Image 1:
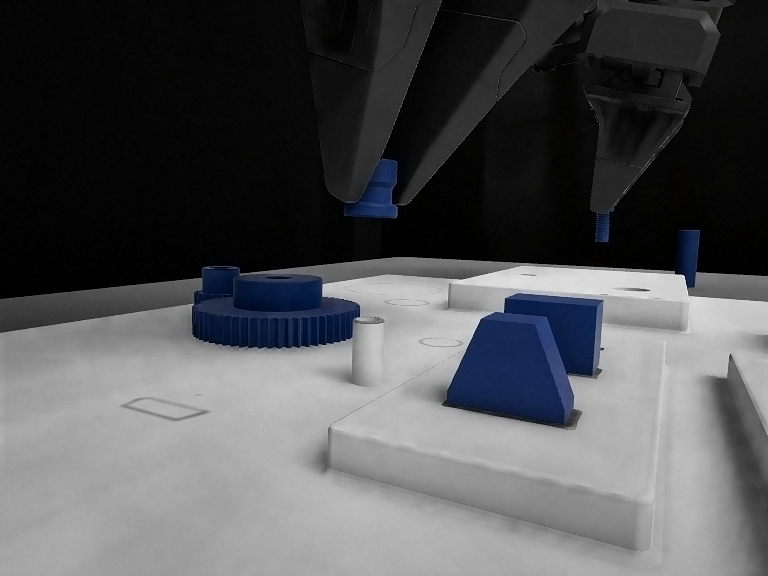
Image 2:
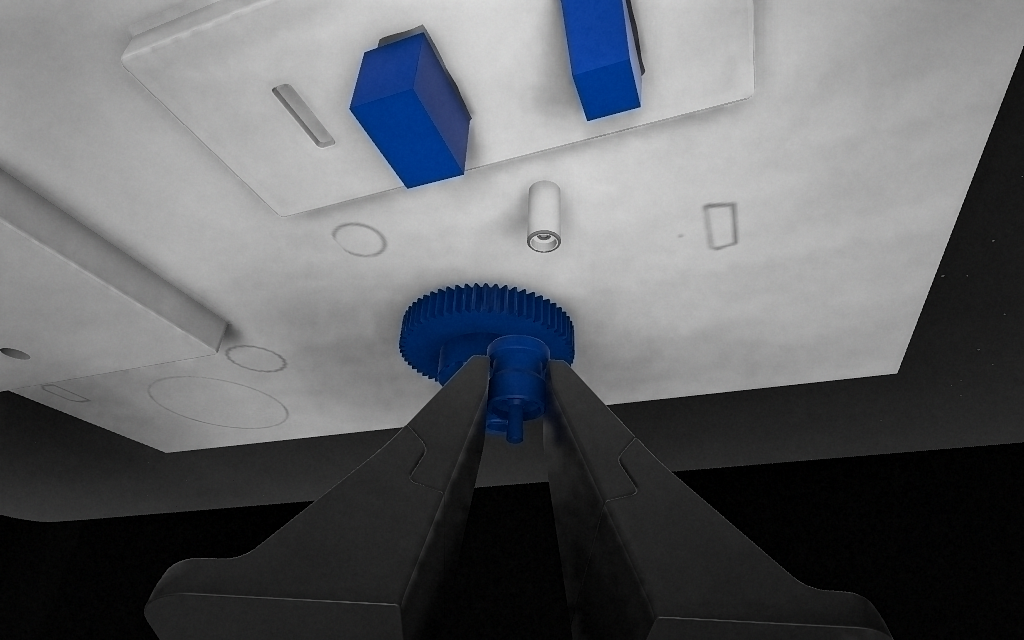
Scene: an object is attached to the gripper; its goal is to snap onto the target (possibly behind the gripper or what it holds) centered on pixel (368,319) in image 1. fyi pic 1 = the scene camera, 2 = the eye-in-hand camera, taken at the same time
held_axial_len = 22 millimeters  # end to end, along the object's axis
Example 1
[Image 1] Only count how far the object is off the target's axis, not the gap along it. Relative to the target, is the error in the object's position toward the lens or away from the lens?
Away from the lens
